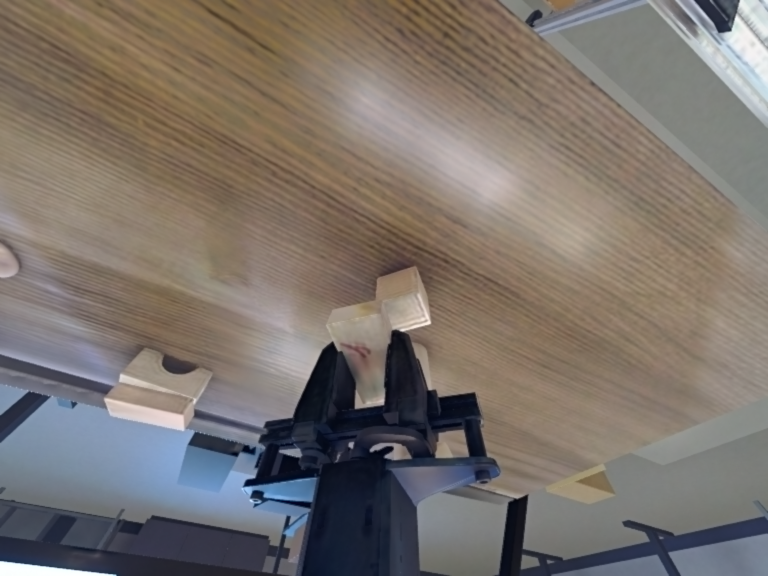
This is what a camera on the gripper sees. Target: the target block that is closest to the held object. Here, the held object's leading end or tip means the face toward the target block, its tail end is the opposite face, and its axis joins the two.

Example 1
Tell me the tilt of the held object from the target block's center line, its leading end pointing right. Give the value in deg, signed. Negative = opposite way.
2
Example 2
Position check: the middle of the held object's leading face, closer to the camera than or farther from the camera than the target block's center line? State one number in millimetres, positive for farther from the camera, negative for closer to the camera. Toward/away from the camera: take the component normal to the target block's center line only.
6
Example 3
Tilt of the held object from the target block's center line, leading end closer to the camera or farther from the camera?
farther
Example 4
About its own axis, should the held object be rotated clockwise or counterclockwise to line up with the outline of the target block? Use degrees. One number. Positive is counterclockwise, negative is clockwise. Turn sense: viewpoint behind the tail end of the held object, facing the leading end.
5
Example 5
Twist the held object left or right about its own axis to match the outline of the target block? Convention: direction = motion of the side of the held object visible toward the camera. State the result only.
left
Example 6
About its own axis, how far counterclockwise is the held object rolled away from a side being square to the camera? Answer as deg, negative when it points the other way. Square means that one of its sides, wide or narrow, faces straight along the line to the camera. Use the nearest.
25
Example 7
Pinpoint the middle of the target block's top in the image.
(403, 314)
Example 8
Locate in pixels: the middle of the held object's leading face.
(373, 346)
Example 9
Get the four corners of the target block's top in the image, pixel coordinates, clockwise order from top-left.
(374, 304), (418, 291), (432, 324), (390, 334)
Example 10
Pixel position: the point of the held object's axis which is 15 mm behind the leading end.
(370, 364)
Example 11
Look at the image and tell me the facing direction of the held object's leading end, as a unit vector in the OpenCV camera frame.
[0.07, -0.47, 0.88]
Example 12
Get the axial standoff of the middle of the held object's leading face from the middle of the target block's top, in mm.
22 mm
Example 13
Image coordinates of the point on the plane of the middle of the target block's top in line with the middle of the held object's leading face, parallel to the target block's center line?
(375, 320)
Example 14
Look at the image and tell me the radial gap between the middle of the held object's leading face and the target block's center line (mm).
19 mm
